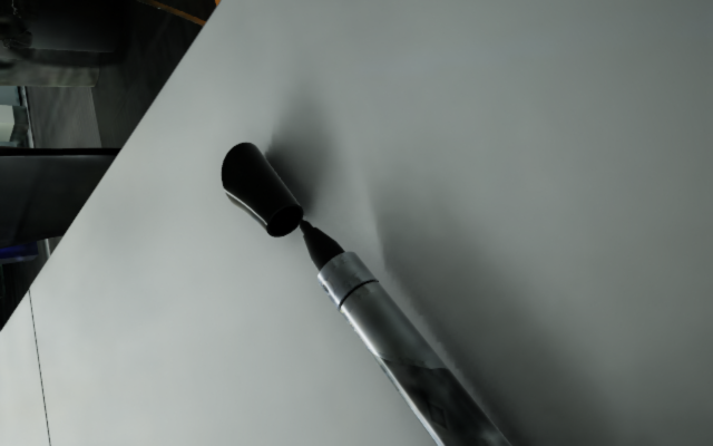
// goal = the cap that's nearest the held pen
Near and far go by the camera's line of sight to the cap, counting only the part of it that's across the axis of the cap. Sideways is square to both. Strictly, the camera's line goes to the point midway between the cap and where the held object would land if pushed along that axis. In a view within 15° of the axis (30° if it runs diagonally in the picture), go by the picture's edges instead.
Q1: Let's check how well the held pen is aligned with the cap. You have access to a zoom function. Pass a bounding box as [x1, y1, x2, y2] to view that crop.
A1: [220, 150, 360, 290]
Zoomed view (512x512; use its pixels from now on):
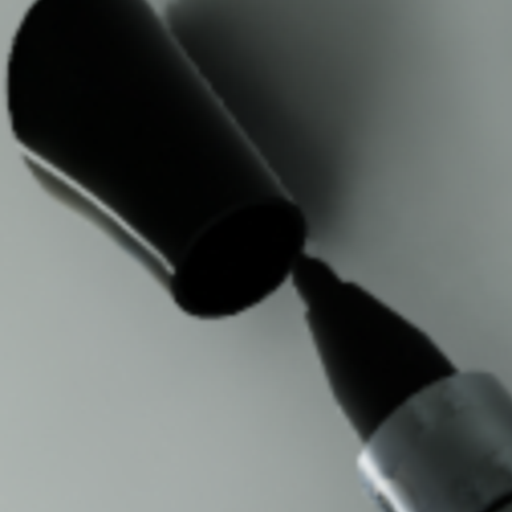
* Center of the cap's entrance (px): (240, 258)
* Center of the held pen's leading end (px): (296, 257)
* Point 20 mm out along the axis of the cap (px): (342, 387)
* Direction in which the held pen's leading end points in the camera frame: [-0.56, -0.66, 0.51]
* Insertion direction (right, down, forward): [-0.56, -0.62, 0.55]
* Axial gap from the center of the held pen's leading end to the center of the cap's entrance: 11.4 mm
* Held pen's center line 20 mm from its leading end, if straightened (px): (409, 397)
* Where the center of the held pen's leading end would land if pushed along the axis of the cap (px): (237, 185)
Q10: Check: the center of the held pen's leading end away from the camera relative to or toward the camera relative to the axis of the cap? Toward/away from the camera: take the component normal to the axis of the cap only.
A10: Toward
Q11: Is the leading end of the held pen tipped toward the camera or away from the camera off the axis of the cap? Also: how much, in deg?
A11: Toward, 3°
